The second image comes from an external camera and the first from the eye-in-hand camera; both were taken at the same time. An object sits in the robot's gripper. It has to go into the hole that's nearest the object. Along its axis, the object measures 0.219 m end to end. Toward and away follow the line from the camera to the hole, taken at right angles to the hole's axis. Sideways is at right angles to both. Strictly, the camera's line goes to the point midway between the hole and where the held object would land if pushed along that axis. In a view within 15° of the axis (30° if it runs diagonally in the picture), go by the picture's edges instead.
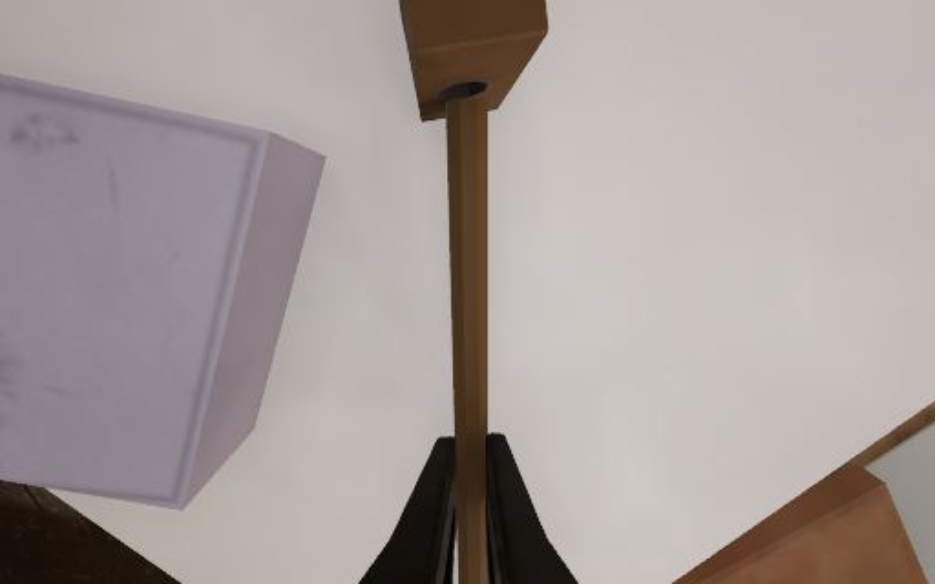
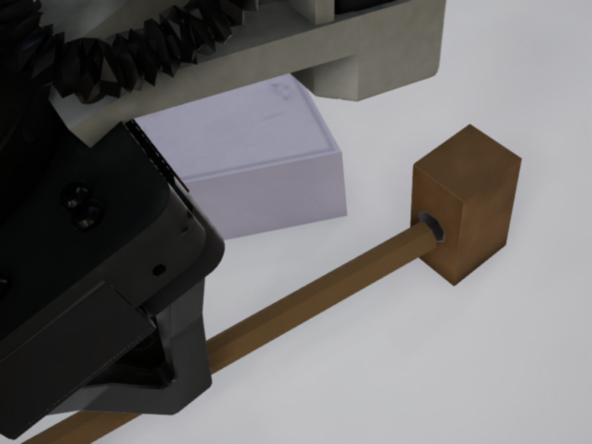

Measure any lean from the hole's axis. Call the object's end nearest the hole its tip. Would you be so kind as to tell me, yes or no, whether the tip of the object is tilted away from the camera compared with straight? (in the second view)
No
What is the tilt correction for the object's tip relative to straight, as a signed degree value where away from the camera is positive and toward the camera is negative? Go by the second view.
+5.8°
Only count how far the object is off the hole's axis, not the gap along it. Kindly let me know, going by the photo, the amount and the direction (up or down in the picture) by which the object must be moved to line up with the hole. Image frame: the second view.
Up, 1.2 mm
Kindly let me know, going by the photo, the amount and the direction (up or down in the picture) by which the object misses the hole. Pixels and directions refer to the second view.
Down, 1.2 mm
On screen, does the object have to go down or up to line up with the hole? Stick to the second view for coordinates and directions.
Up
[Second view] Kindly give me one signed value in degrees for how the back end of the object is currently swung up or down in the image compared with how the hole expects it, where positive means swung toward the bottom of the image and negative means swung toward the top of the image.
-7.3°
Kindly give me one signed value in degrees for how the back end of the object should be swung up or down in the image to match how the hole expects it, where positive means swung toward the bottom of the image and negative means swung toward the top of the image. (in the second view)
+7.3°
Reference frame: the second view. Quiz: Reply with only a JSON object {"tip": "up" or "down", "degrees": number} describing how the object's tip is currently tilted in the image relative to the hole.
{"tip": "down", "degrees": 7.3}
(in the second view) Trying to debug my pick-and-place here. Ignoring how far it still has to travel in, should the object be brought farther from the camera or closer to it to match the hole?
Closer
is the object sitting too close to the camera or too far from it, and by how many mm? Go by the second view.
too far from the camera, 1.2 mm
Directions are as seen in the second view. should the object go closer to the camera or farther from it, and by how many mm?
closer to the camera, 1.2 mm
